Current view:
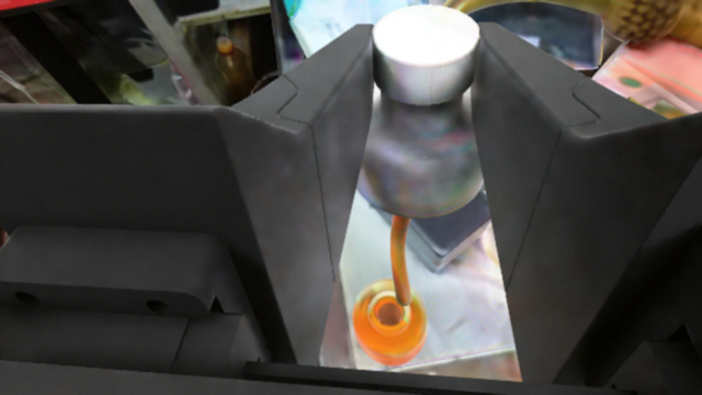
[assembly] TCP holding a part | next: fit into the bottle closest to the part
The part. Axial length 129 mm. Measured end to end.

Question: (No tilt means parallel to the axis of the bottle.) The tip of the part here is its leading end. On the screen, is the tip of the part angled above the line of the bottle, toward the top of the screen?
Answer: No
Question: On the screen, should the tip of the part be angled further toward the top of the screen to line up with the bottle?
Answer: Yes
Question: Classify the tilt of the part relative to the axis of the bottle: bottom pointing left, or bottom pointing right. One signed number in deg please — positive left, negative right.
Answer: 1
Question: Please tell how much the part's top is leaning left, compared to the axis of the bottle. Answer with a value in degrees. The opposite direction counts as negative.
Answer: -1
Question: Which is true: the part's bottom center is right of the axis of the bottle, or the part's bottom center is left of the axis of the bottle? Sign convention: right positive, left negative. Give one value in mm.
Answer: 7
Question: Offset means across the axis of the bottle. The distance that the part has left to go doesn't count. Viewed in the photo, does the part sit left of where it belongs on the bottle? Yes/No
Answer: No
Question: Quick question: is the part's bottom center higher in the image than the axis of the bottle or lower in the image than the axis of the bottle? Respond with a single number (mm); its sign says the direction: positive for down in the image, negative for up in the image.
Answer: 1
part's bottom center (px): [403, 300]
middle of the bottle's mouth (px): [389, 310]
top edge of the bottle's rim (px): [389, 295]
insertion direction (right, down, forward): [0.09, 0.38, 0.92]
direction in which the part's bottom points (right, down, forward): [0.07, 0.61, 0.79]
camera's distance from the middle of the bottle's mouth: 23.5 cm
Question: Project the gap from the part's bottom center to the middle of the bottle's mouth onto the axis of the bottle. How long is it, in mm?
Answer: Unclear from nearly end-on: probably 30 to 54 mm. A look from the side would help.
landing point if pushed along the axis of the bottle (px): [402, 311]
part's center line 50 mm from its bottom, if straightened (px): [407, 274]
